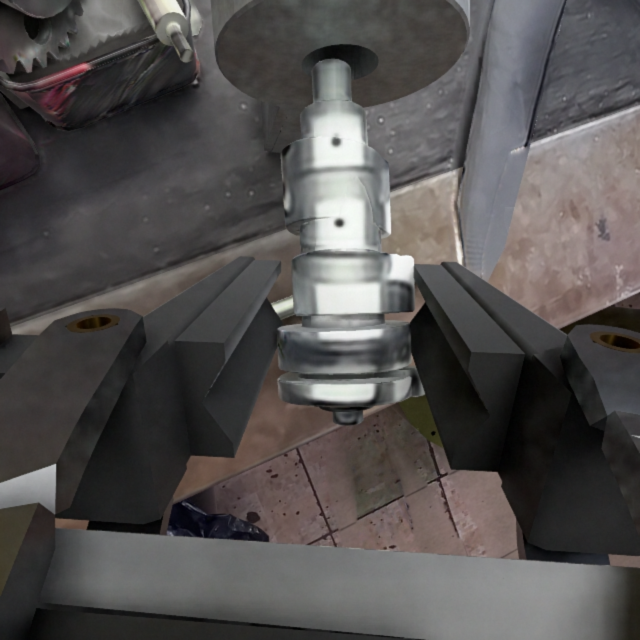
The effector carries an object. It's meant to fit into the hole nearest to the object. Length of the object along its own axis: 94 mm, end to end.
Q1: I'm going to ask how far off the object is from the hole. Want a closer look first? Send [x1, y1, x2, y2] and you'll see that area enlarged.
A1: [110, 0, 500, 390]
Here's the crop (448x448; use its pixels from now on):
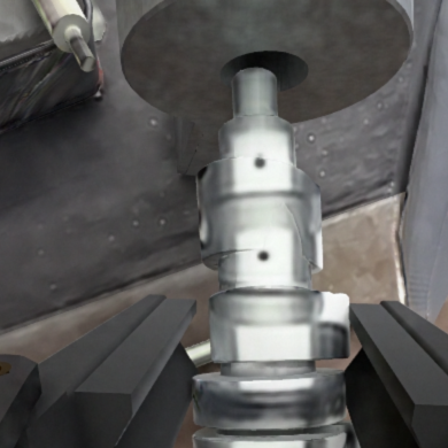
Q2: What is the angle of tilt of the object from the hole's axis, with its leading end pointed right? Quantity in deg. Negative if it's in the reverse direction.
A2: 0
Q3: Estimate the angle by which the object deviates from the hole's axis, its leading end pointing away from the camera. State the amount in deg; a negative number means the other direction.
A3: 4
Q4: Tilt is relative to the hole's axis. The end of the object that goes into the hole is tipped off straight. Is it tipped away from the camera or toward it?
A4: away
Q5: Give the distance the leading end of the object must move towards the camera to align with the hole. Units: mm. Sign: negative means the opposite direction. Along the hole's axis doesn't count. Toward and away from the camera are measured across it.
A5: 0.7
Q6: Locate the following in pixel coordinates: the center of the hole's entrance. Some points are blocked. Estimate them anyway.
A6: (264,74)
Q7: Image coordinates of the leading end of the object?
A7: (254,79)
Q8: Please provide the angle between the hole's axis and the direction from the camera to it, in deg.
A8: 65
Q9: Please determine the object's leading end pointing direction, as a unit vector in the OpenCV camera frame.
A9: [-0.04, -1.00, -0.07]
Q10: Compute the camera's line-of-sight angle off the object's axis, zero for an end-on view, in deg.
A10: 61
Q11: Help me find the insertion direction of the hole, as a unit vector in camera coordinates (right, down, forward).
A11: [-0.05, -0.99, -0.15]
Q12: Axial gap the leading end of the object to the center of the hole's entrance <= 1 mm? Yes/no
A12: Yes
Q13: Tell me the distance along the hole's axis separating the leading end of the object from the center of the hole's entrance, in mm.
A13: 0.5
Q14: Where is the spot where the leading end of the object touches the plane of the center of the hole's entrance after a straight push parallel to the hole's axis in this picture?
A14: (253,77)
